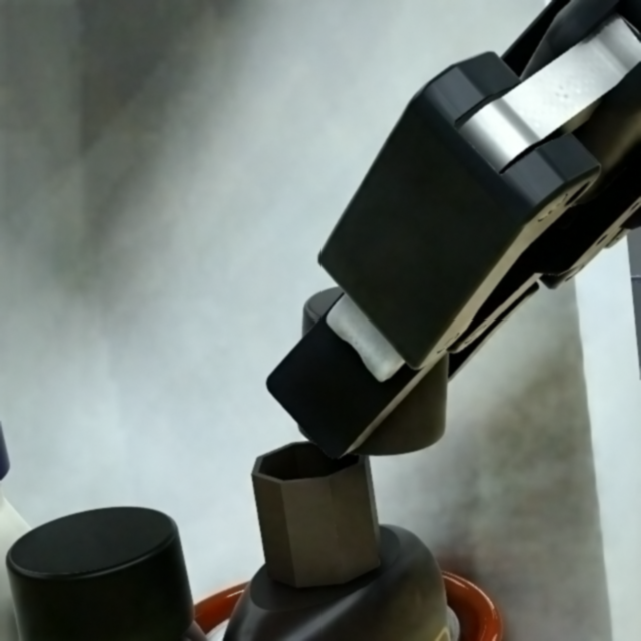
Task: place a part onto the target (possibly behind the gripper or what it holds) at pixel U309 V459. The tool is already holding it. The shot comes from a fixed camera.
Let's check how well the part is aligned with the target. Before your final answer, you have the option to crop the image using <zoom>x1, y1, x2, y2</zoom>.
<zoom>200, 180, 590, 570</zoom>
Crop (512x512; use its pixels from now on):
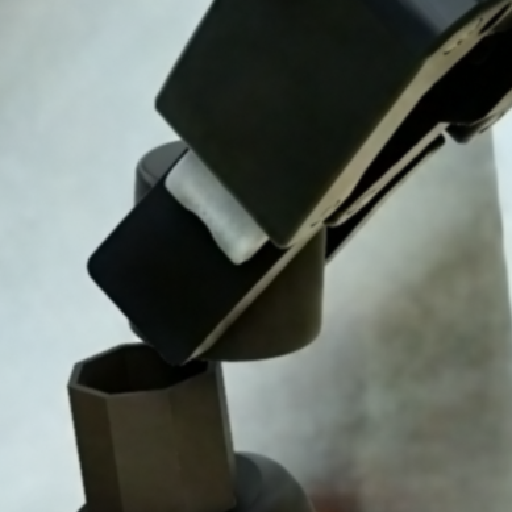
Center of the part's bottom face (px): [224, 324]
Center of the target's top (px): [144, 366]
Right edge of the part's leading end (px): [322, 324]
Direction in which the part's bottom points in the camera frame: [-0.02, 0.94, 0.33]
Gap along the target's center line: 6 mm
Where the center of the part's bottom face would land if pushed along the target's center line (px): [230, 362]

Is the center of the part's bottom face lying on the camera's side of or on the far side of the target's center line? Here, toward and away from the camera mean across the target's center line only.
Camera's side

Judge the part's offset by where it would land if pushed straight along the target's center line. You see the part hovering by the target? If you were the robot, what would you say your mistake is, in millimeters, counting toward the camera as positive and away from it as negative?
+4 mm

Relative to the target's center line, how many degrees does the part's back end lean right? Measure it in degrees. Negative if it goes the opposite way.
9

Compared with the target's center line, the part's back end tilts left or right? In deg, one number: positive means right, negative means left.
9

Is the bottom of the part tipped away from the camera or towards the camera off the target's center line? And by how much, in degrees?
Away, 3 degrees

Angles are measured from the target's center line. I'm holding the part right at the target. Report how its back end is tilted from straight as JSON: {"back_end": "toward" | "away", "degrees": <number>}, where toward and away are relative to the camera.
{"back_end": "toward", "degrees": 3}
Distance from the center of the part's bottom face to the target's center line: 14 mm
